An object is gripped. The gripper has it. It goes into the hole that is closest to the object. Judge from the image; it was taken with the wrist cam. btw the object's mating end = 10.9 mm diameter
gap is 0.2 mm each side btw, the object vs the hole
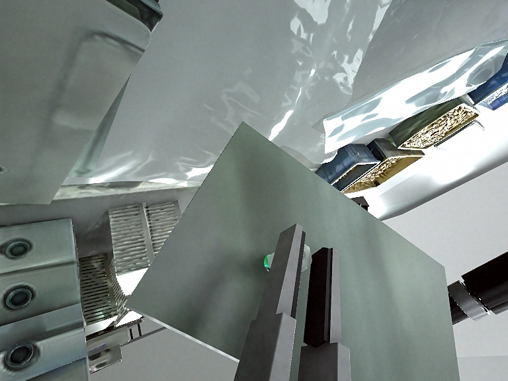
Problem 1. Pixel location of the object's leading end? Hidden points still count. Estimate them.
[274, 262]
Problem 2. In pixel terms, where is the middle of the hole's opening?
[271, 263]
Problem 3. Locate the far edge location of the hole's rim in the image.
[278, 260]
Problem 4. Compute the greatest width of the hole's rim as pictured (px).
19 px
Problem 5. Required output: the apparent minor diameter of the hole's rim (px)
15 px
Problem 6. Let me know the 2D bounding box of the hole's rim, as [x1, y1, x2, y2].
[264, 254, 279, 273]
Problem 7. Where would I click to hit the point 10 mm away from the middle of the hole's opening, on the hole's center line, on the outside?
[280, 260]
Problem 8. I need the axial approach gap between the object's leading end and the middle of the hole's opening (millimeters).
3 mm
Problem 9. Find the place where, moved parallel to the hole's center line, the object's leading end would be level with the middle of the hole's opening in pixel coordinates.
[271, 263]
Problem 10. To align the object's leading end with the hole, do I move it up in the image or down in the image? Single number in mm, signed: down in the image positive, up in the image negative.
0
